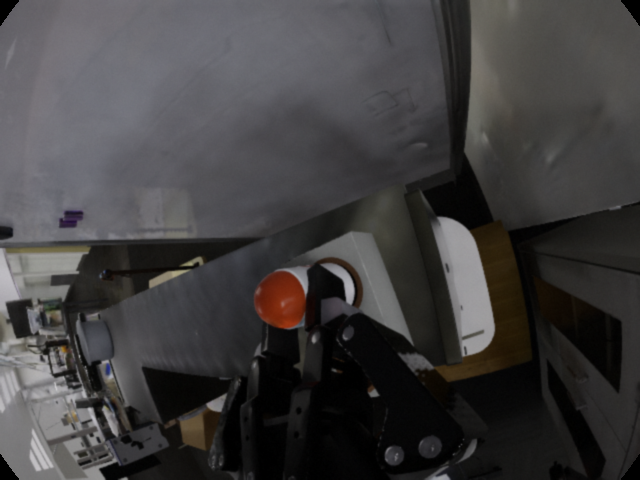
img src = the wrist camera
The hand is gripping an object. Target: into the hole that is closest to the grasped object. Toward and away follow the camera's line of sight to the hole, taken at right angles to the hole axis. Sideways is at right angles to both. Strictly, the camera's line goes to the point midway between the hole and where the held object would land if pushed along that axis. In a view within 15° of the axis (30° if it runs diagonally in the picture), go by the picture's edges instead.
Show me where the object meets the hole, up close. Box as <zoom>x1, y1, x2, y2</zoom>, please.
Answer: <zoom>220, 200, 370, 350</zoom>
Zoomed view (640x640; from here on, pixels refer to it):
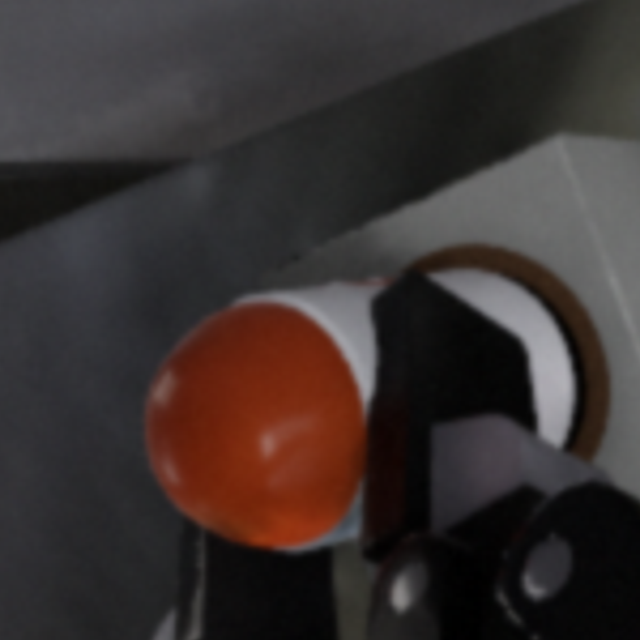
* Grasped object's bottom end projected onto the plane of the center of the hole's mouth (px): (485, 380)
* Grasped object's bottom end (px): (477, 384)
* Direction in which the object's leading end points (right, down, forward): [0.57, 0.05, 0.82]
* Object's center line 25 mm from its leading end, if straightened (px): (395, 414)
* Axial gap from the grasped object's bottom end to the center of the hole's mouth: 3.0 mm
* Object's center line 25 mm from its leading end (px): (377, 404)
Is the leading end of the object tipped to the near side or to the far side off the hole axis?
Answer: Near side
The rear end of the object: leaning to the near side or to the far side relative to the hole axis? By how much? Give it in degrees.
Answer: Far side, 5.2°
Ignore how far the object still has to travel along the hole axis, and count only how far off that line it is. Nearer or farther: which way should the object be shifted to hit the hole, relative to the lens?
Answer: Farther
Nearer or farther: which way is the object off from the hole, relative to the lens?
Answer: Nearer
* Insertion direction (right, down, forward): [0.47, 0.00, 0.88]
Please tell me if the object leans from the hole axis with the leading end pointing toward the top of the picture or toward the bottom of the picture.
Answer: Down
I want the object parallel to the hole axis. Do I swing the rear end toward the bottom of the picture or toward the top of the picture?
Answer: Down
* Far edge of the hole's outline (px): (383, 419)
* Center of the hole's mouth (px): (476, 384)
